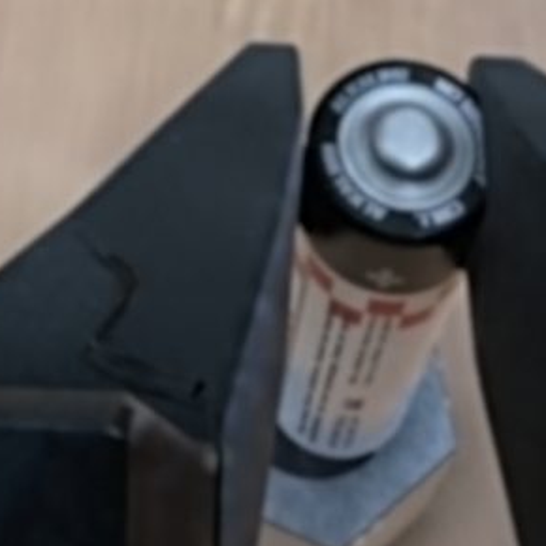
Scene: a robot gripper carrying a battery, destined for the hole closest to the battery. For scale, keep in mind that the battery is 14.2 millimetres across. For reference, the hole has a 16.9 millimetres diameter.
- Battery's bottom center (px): [337, 380]
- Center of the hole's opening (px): [314, 386]
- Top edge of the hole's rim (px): [313, 299]
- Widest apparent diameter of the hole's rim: 181 px
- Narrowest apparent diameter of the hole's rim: 169 px
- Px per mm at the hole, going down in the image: 10.7

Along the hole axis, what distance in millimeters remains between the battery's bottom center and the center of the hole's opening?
Unclear when looking along the axis: probably 0 to 10 mm. A look from the side would settle it.
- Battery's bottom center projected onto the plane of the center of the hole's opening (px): [334, 393]

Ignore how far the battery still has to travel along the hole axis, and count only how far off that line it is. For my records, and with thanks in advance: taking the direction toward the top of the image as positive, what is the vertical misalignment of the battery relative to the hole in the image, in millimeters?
-0.7 mm

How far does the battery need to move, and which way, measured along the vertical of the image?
0.7 mm toward the top

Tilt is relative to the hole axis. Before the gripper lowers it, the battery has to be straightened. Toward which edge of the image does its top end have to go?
Left

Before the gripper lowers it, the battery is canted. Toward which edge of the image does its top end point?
Right

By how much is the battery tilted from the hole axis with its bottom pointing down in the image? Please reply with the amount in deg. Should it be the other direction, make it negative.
4.2

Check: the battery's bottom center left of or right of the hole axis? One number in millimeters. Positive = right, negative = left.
1.9

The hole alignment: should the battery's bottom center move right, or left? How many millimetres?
1.9 mm left
